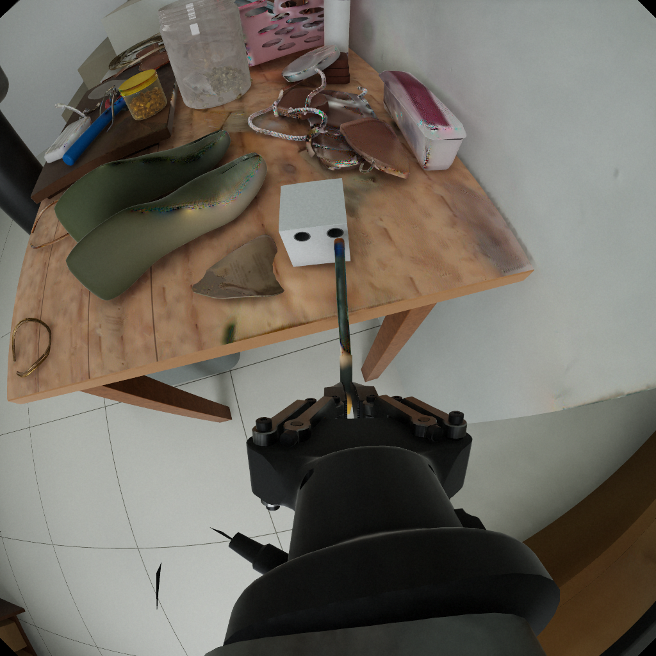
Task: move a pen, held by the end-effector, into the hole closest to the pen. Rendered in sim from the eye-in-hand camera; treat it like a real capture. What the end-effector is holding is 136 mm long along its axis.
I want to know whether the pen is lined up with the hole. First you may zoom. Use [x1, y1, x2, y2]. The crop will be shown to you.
[300, 190, 400, 290]
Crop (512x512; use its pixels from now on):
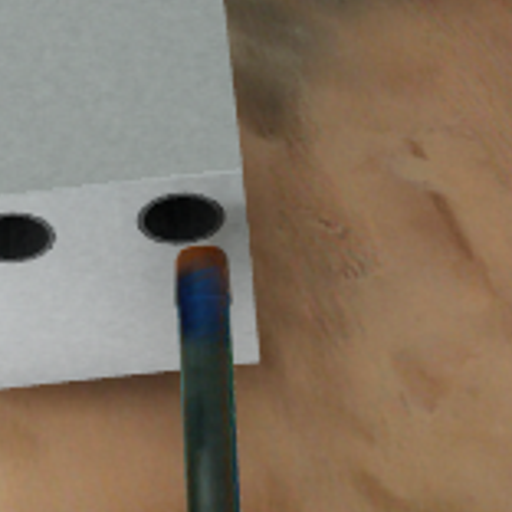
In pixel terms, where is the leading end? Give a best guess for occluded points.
(201, 249)
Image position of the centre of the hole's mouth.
(180, 219)
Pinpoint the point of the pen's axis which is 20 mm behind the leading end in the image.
(207, 372)
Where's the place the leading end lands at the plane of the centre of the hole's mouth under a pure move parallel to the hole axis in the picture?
(197, 211)
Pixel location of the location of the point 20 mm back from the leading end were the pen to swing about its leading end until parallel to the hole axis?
(210, 357)
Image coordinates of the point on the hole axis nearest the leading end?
(183, 257)
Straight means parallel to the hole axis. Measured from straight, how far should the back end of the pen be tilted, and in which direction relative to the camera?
15.1°, toward the camera
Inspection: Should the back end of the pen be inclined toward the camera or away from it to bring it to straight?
The back end should be inclined 15.1° toward the camera.
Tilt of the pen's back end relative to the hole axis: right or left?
left
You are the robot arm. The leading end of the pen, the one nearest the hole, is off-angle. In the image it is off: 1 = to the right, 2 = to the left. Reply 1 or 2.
1
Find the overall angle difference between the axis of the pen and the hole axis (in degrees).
15.2
